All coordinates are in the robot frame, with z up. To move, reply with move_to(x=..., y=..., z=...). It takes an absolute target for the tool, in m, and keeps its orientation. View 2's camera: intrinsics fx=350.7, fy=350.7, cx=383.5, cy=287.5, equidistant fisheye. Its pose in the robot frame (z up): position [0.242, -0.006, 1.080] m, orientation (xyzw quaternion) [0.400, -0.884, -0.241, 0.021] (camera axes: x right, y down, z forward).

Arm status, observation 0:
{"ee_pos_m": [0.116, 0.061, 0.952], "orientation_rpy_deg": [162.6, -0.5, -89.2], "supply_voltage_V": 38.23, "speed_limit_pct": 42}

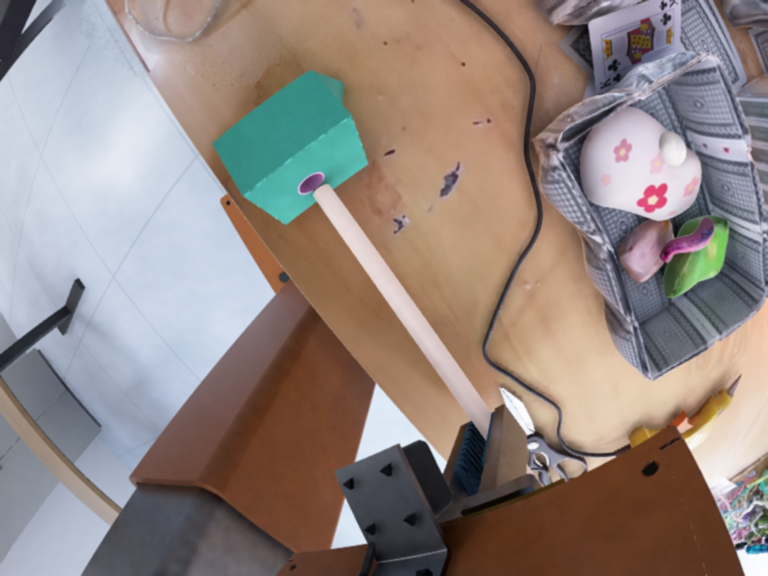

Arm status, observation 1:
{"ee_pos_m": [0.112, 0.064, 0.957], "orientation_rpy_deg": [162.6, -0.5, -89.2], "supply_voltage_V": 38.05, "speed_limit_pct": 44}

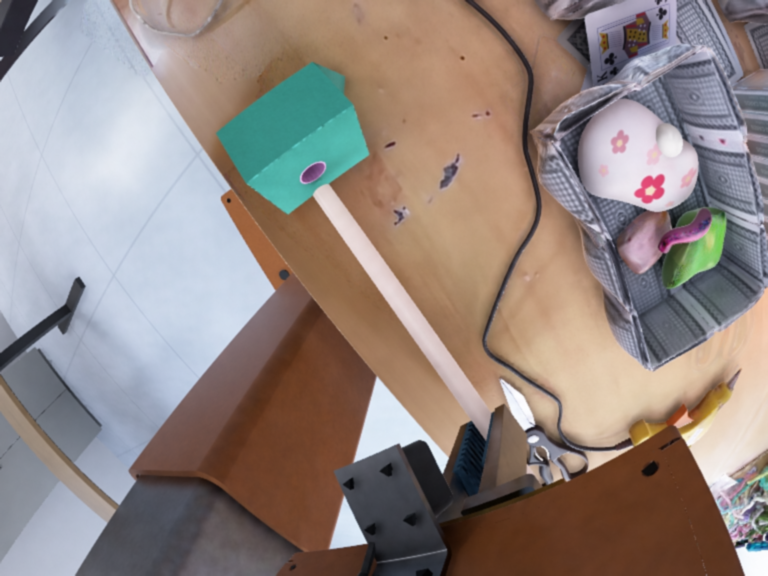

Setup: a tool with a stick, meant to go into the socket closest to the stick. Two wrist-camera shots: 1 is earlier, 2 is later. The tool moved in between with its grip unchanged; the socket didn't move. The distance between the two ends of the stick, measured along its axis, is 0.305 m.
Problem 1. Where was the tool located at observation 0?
[0.116, 0.061, 0.952]

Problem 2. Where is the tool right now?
[0.112, 0.064, 0.957]
